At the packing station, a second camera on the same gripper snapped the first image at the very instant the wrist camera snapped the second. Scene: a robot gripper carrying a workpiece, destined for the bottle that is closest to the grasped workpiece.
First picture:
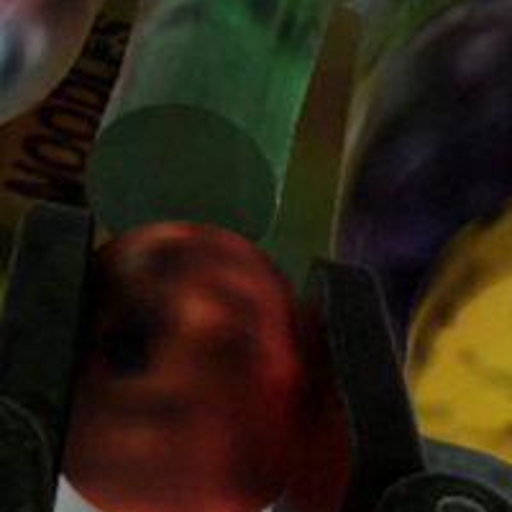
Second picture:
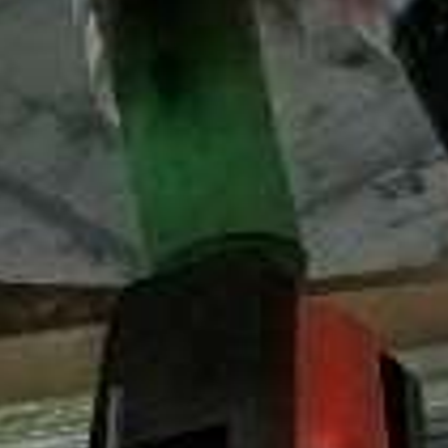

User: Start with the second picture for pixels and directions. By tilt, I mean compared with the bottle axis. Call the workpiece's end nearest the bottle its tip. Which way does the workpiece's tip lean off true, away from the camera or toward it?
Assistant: Away

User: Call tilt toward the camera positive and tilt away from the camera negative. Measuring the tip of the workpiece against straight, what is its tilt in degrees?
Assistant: -3.4°

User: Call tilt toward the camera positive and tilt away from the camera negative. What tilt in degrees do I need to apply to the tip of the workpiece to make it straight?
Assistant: +3.4°

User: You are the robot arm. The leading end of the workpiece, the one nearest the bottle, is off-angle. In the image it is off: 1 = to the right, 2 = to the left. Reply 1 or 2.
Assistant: 1

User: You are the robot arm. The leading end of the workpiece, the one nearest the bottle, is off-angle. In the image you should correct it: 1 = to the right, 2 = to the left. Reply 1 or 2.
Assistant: 2

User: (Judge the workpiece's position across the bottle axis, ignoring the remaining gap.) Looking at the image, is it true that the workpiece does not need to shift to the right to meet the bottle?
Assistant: Yes

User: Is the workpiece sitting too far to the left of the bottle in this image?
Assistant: No

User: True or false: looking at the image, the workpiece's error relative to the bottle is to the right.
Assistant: True

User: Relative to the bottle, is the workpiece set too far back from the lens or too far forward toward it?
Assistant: Too far forward toward the lens, 5.9 mm.

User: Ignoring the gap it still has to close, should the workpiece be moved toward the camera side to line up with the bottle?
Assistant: No

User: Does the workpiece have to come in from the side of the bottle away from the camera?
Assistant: No
